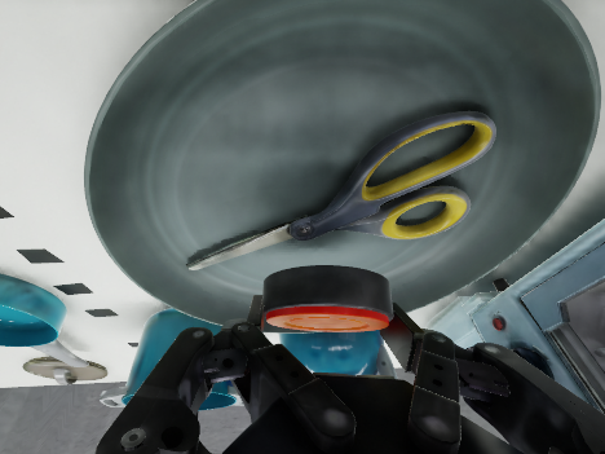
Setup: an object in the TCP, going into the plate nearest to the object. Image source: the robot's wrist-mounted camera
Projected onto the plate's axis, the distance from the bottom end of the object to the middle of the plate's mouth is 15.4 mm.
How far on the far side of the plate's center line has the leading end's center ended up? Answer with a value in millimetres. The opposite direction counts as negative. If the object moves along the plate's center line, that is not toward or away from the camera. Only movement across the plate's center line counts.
+10
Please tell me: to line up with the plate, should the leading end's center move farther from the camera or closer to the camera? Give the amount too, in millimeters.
Closer, 10 mm
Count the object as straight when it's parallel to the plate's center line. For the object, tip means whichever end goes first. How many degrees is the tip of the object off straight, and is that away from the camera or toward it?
14°, toward the camera
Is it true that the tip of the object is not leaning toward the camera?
No
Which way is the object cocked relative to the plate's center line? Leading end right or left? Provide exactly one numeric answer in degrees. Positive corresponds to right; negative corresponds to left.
+9
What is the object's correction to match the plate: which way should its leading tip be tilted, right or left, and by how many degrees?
Left, 9 degrees
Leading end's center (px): (324,285)
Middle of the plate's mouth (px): (323,253)
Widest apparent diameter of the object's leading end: 126 px
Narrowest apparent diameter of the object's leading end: 35 px
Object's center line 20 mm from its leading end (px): (325,319)
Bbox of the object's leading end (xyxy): [263, 264, 389, 298]
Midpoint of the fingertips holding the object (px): (320,308)
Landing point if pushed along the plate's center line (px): (320,264)
